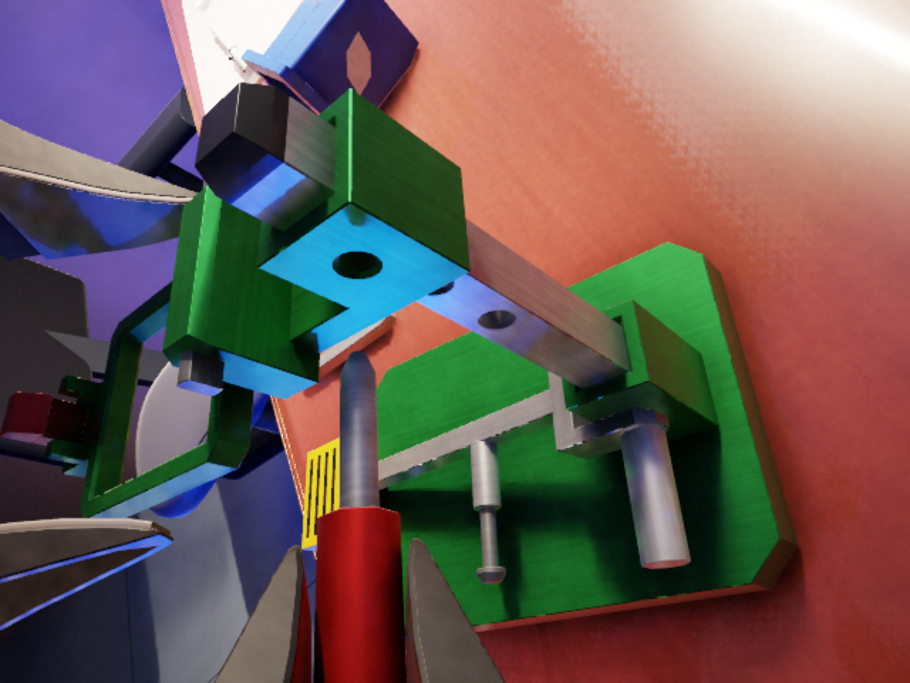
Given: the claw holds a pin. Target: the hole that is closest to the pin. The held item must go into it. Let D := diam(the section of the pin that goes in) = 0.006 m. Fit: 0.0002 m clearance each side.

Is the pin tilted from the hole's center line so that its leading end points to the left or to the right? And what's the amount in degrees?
0.1° left

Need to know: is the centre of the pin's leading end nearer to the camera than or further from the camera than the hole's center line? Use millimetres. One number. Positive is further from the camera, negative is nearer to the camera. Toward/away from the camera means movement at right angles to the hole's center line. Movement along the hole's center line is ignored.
7.5

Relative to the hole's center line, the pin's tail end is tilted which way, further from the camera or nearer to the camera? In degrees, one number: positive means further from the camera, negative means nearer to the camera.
-4.6

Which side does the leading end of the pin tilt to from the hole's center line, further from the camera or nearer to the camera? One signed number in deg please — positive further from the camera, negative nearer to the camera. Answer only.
4.6

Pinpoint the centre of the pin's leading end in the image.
(357, 353)

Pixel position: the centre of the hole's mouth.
(357, 264)

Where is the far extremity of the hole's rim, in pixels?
(357, 275)

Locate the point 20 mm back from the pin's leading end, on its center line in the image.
(358, 463)

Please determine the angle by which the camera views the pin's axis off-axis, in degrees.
58.6

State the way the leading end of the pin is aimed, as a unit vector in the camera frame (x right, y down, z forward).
[-0.08, -0.84, 0.53]

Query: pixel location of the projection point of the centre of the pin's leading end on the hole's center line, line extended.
(357, 333)

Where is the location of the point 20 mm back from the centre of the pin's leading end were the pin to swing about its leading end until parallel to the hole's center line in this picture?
(358, 466)

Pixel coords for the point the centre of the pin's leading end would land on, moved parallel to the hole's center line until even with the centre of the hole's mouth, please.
(357, 288)
